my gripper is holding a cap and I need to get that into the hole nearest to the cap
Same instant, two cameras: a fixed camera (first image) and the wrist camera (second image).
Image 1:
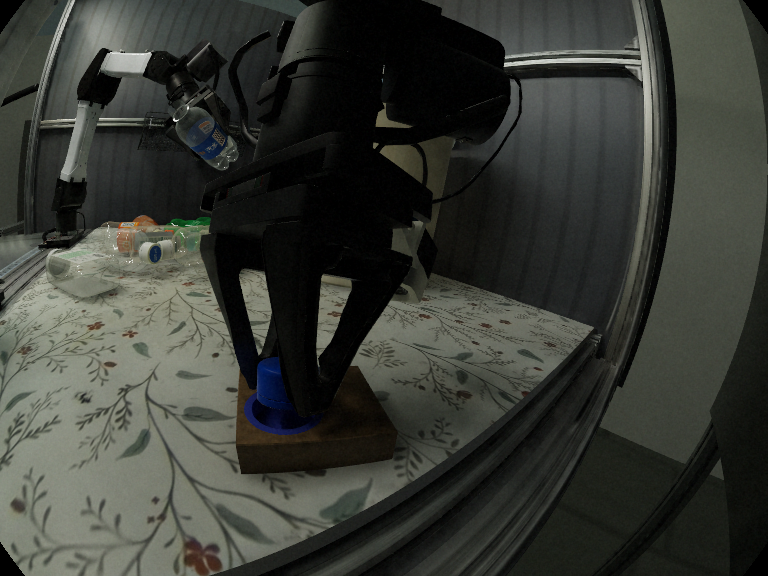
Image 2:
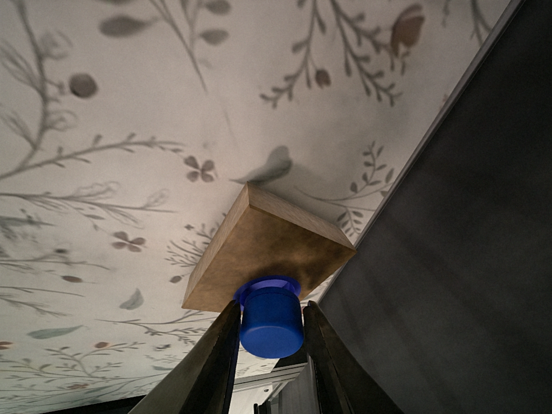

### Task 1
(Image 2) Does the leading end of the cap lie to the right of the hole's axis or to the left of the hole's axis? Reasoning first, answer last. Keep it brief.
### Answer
Leading end at (272, 305), hole at (267, 296)
Gap along the axis ≈ 6.4 mm
Pushed straight in, it lands at (270, 294)
Its miss has a component of 3.0 px to the right
Scale that way ≈ 1.75 px/mm
Offset = 3.0 / 1.75 = 1.7 mm
Answer: Right
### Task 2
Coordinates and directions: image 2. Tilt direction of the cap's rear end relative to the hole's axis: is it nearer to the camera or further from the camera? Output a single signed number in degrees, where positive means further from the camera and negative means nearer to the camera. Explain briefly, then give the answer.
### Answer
Leading end at (272, 305)
10 mm back along its center line: (272, 325)
If it were straight, that would be at (275, 327)
The difference has a component of 1.5 px nearer to the camera
At about 0.85 px/mm, that's 1.5 / 0.85 = 1.8 mm
Its rear end leans asin(1.8 / 10) = 10° that way, so its leading end points further from the camera
Answer: -10
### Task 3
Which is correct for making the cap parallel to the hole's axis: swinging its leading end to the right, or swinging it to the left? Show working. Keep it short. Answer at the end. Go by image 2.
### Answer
Leading end at (272, 305)
10 mm back along its center line: (272, 325)
If it were straight, that would be at (275, 327)
The difference has a component of 3.5 px to the left
At about 2.06 px/mm, that's 3.5 / 2.06 = 1.7 mm
Its rear end leans asin(1.7 / 10) = 10° that way, so its leading end points to the right
Answer: Left
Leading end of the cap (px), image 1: (288, 398)
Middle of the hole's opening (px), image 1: (283, 408)
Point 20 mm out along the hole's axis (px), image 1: (283, 373)
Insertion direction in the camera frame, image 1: [-0.13, 0.96, 0.25]
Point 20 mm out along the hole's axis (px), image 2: (273, 337)
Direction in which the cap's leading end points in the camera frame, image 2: [0.00, -0.41, 0.91]
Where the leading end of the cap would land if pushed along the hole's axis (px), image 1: (288, 408)
